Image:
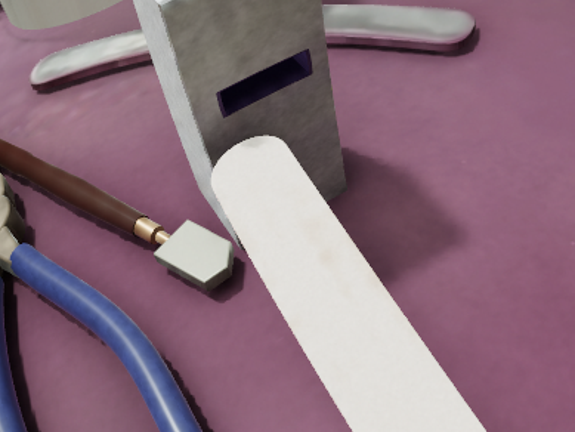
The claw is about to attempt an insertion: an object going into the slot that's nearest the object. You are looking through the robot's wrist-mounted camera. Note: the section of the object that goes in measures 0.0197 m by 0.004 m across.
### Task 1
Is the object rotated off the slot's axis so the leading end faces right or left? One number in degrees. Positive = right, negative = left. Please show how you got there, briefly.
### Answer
Leading end at x=238, y=149
50 mm back along its center line: x=321, y=283
If it were straight, that would be at x=339, y=279
The difference has a component of 16.3 px left
At about 4.98 px/mm, that's 16.3 / 4.98 = 3.3 mm
Its tail end leans asin(3.3 / 50) = 4° that way, so its leading end points right
=> 4

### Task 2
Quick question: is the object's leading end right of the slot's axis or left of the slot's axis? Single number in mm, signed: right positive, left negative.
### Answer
-15.1

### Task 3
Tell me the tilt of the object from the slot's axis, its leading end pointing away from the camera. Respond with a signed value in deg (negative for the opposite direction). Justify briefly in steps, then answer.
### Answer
If it were straight, the object would be seen about 43° from end-on
It's seen about 40° from end-on
Its tail end leans 43 - 40 = 3° towards the camera, so its leading end points away from the camera
=> 3

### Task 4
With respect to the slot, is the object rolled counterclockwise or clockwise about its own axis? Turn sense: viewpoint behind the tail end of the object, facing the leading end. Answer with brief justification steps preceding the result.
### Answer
Across its leading end, its midline runs from x=219, y=161 to x=258, y=137
Matched to the slot, that would run from x=218, y=159 to x=259, y=139
So it's rolled about 8° counterclockwise
=> counterclockwise

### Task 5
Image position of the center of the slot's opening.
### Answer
x=265, y=82

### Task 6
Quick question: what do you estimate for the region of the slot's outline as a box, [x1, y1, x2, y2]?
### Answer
[219, 50, 309, 115]

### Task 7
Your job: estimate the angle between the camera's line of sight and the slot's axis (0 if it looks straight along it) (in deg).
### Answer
40°

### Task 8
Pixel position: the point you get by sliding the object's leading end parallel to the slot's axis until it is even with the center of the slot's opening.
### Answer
x=220, y=126

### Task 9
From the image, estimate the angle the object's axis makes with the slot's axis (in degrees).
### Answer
5°
